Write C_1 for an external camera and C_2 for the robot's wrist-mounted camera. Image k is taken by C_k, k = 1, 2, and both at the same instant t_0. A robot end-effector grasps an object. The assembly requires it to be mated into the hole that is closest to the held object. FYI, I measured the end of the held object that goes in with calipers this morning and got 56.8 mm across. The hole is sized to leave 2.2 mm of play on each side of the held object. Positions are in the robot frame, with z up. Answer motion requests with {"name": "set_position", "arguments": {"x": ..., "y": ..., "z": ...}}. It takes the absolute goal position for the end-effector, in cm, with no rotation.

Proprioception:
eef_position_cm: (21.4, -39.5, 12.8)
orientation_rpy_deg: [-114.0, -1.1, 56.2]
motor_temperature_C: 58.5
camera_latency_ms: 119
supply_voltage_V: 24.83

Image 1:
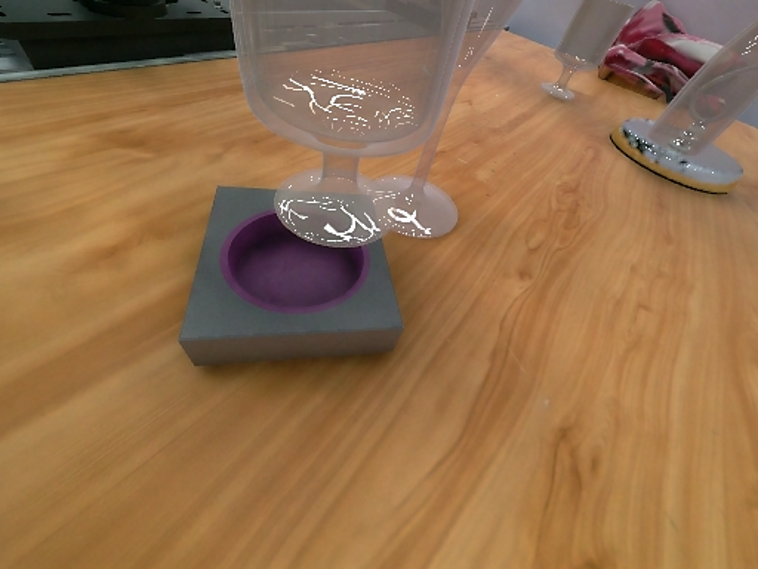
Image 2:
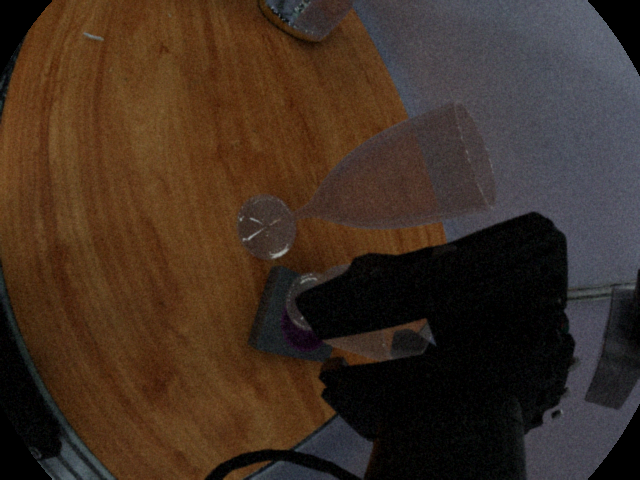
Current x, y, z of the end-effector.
(21.4, -39.5, 12.8)
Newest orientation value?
[-114.0, -1.1, 56.2]
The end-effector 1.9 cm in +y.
{"name": "set_position", "arguments": {"x": 21.4, "y": -37.6, "z": 12.8}}
